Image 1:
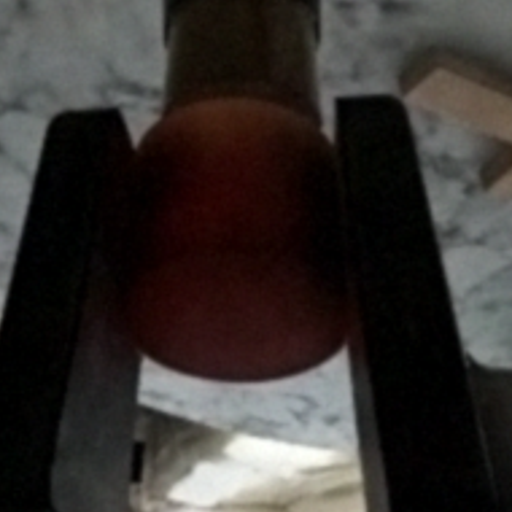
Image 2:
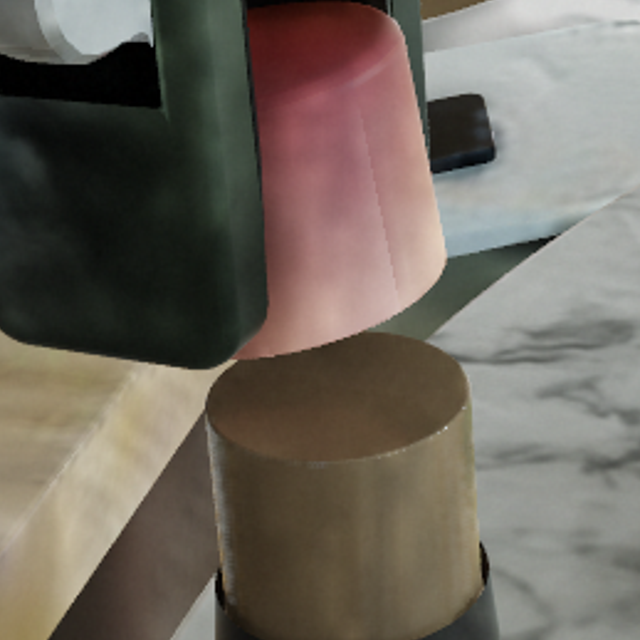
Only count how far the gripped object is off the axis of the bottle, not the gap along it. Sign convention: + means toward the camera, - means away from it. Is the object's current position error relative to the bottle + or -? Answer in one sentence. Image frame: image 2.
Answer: The error is -.
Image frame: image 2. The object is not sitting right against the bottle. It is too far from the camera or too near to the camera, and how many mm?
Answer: Too far from the camera, by 1.2 mm.
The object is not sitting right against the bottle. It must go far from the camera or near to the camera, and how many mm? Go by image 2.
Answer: Near to the camera, by 1.2 mm.
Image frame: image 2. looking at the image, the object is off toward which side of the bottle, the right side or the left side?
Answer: the left side
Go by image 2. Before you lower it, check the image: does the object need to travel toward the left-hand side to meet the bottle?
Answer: No
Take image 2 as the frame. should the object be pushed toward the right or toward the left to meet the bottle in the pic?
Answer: toward the right
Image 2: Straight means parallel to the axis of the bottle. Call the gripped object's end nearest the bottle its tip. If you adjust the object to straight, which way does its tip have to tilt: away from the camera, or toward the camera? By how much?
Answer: Away from the camera, 4 degrees
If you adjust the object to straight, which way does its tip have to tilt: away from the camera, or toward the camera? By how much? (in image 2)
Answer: Away from the camera, 4 degrees
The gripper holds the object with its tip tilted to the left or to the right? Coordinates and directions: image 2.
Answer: The tip is tilted to the right.
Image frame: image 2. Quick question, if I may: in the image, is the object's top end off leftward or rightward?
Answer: It is off 8° leftward.
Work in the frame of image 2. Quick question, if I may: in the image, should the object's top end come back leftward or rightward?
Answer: It should come back 8° rightward.
